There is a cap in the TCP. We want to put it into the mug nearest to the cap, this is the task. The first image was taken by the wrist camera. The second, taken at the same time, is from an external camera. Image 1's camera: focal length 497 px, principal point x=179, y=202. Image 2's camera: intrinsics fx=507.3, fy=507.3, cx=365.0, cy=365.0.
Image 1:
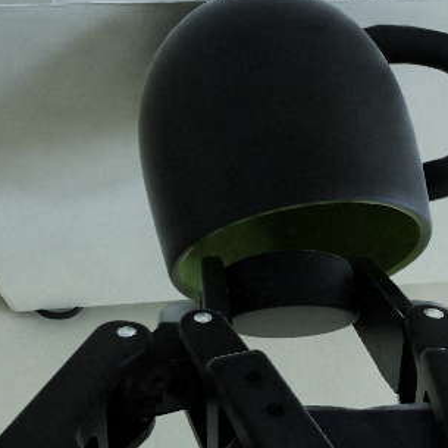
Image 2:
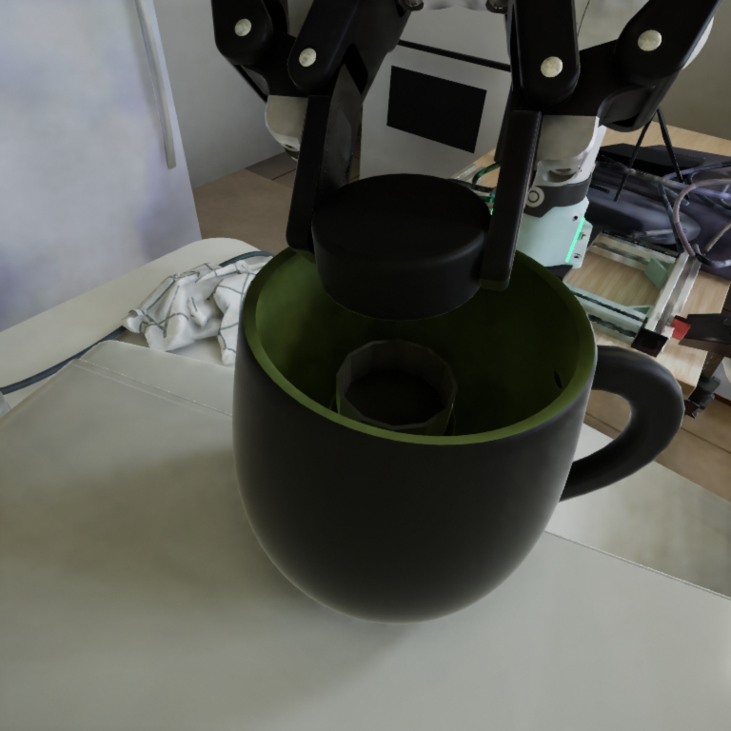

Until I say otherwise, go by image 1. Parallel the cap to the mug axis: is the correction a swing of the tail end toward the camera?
yes

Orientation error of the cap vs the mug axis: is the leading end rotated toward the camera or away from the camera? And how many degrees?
toward, 2°

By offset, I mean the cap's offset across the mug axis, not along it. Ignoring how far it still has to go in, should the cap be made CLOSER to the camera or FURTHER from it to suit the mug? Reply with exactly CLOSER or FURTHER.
FURTHER
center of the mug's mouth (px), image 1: x=296, y=265
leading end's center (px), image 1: x=283, y=272
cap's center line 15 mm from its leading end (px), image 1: x=288, y=317
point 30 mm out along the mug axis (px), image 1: x=316, y=351
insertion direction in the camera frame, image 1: [-0.09, -0.85, 0.52]
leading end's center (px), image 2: x=400, y=270
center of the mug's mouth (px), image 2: x=416, y=306
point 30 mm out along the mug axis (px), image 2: x=434, y=195
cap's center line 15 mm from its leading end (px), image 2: x=400, y=219
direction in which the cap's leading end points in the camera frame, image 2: [0.05, 0.70, 0.71]
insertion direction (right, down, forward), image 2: [-0.06, 0.71, 0.70]
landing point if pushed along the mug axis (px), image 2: x=398, y=286
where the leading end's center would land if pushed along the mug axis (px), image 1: x=280, y=259
